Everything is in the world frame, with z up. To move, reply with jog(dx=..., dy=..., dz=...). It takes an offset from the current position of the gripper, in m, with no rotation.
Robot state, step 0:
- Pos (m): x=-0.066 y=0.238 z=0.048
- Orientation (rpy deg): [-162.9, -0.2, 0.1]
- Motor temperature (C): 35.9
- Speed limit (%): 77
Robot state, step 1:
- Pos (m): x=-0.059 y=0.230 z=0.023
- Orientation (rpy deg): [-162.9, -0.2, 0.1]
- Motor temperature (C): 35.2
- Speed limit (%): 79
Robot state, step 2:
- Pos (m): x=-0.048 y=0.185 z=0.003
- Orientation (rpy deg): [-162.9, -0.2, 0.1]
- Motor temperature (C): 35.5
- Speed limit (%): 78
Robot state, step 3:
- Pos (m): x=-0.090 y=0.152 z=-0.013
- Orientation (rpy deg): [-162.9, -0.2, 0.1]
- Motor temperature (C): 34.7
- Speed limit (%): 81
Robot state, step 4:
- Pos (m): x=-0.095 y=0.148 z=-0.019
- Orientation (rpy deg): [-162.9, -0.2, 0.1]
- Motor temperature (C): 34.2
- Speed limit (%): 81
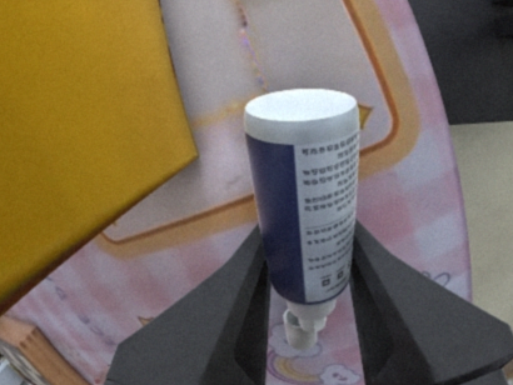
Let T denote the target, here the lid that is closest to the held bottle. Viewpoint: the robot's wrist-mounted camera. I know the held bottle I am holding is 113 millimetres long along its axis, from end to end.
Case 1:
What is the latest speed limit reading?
81%
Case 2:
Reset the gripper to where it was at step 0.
jog(dx=0.029, dy=0.090, dz=0.067)
